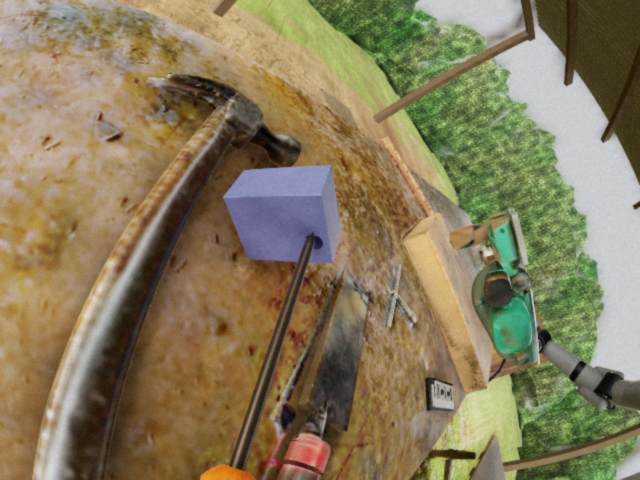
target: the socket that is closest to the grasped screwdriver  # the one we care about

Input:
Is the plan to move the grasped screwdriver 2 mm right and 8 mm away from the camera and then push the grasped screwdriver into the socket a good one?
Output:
Yes. It's already straight, so go ahead.
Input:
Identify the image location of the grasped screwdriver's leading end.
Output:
(312, 232)
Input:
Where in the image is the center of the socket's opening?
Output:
(313, 242)
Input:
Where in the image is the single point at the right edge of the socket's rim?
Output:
(322, 245)
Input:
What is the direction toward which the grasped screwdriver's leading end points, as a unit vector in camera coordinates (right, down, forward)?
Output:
[0.20, -0.67, 0.72]
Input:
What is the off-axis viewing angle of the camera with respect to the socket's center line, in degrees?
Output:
45 degrees
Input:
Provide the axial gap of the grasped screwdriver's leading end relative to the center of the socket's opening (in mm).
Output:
1 mm
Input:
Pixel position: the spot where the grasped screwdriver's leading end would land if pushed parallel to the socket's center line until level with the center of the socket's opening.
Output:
(313, 232)
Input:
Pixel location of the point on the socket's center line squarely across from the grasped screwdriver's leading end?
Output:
(313, 243)
